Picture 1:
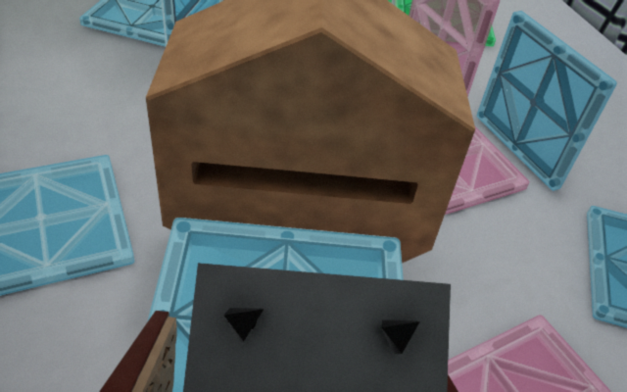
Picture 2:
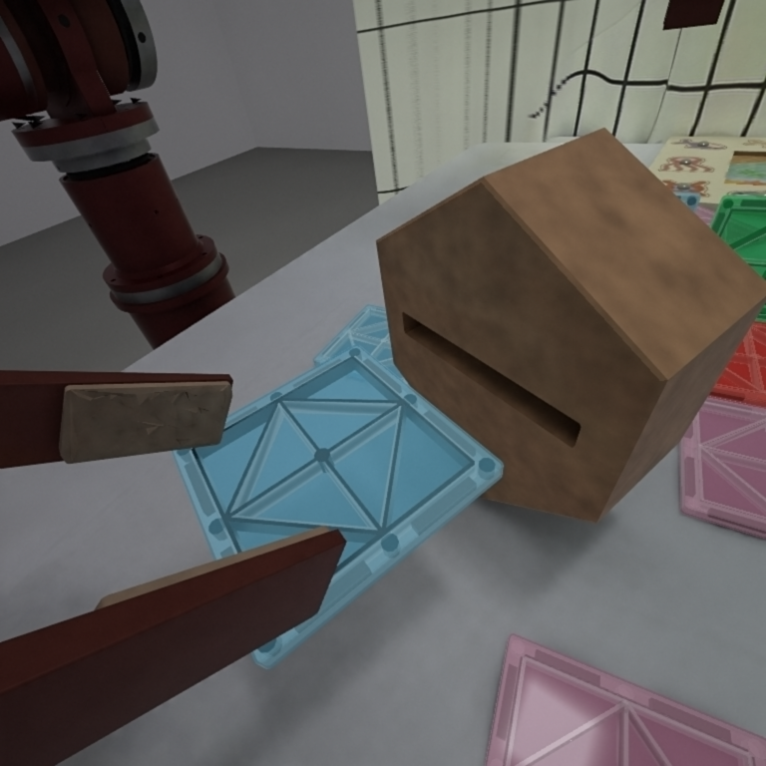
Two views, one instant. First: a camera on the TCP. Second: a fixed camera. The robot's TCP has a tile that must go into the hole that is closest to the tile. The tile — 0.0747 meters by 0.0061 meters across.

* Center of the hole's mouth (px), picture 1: [304, 183]
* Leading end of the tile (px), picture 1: [287, 232]
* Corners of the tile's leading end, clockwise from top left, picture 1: [176, 215], [398, 236], [394, 247], [177, 227]
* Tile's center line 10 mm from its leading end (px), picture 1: [285, 256]
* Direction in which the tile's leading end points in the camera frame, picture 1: [0.03, -0.72, 0.69]
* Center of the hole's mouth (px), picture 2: [473, 368]
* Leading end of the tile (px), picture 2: [418, 398]
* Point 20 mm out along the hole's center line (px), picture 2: [429, 397]
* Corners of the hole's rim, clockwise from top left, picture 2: [401, 310], [582, 424], [573, 449], [404, 333]
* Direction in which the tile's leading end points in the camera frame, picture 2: [0.80, -0.50, 0.34]
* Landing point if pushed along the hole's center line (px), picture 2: [464, 369]
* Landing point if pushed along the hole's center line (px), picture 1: [291, 187]

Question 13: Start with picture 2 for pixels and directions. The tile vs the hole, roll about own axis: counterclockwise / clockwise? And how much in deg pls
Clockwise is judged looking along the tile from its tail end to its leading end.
1 degree clockwise

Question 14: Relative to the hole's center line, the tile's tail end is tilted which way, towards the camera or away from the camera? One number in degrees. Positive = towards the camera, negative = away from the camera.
-1

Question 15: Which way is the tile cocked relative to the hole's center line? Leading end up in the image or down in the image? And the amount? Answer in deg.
1 degree up

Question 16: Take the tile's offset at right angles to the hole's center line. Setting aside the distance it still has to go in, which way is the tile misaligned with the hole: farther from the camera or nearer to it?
Farther

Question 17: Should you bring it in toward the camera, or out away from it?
In toward the camera
